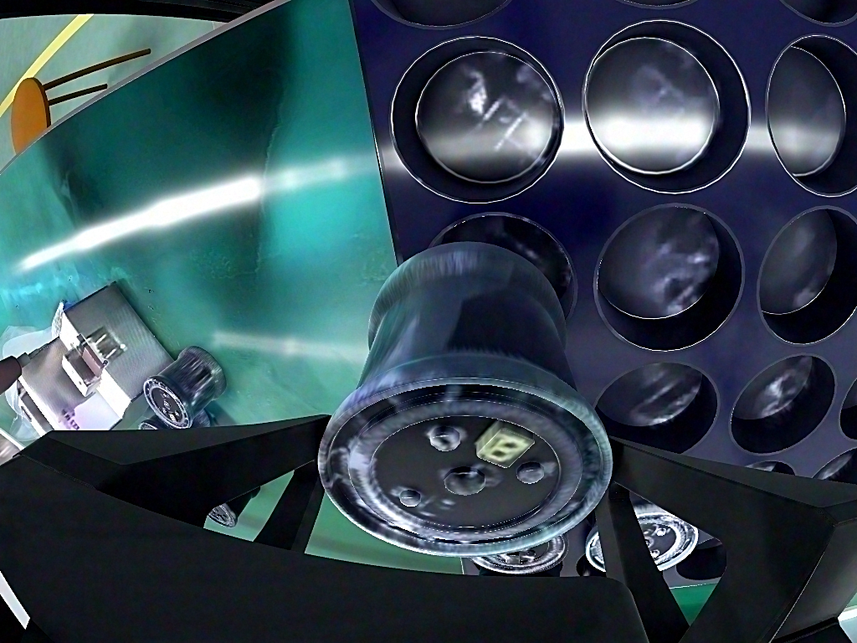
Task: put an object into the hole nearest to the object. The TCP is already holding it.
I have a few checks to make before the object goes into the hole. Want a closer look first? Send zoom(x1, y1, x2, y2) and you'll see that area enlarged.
zoom(190, 143, 690, 643)
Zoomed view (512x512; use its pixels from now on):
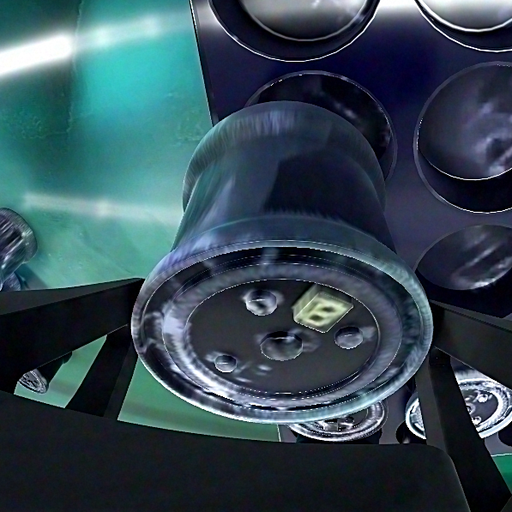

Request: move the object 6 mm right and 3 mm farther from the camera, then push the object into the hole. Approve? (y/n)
No. Swing the object's back end 11° left, pivoting on its leading end. Then make that move, and push it straight in.

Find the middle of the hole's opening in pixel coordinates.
(314, 148)

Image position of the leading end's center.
(284, 191)

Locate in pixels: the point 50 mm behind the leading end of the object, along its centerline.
(282, 290)

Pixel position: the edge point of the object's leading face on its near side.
(314, 103)

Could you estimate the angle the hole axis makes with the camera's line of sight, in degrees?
24°

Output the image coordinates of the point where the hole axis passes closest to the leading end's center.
(296, 202)

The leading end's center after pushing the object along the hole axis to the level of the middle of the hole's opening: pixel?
(304, 139)
